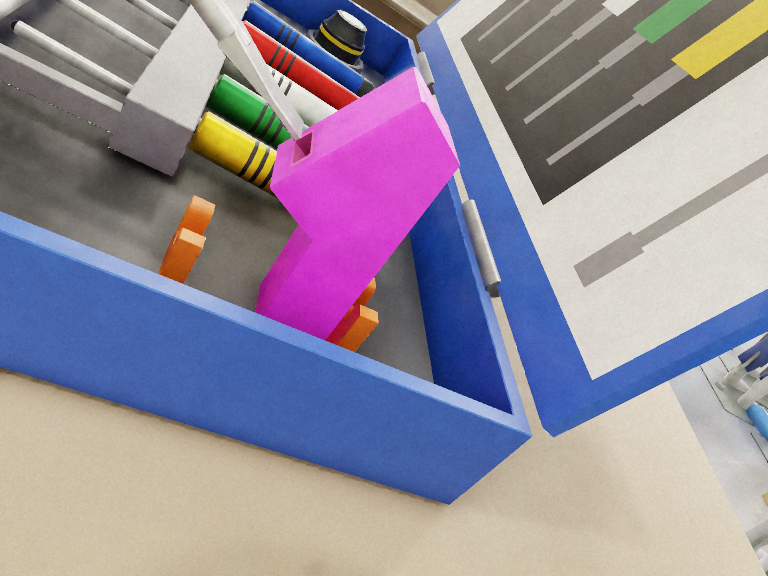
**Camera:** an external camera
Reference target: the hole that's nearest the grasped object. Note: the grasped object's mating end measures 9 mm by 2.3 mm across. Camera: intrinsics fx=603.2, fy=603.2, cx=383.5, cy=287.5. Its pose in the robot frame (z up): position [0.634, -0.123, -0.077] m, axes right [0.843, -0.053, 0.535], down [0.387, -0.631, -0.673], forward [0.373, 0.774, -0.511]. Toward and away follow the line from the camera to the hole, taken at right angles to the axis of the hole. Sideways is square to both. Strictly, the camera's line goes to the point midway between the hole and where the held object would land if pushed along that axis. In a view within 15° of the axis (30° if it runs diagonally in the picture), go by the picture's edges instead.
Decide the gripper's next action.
Shift the grasped object 1.5 mm left and 2.4 mm towards the camera. Then push it straight in.
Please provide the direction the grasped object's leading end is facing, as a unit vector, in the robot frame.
[0.88, -0.02, -0.47]
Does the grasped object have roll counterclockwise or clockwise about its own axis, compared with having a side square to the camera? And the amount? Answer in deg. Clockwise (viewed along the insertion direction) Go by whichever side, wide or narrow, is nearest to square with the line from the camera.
clockwise, 17.3°
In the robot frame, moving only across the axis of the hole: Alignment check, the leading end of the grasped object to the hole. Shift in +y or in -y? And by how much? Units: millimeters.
-y, 2.7 mm
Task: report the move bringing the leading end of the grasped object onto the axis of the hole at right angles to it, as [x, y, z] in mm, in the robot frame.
[-0.3, -2.7, -0.6]
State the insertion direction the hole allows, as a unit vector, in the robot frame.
[0.88, 0.00, -0.47]
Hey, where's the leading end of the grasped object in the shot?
(299, 132)
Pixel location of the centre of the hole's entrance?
(302, 147)
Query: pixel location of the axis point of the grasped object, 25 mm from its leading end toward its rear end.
(231, 36)
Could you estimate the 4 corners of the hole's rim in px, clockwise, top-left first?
(295, 141), (312, 131), (310, 153), (292, 164)
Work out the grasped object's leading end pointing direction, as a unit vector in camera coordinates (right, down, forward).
[0.50, 0.67, 0.56]
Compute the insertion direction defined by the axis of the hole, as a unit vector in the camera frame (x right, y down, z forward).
[0.50, 0.66, 0.57]
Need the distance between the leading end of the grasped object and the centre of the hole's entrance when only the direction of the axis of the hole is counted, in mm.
2.4 mm
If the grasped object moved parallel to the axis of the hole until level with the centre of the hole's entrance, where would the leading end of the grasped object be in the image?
(305, 140)
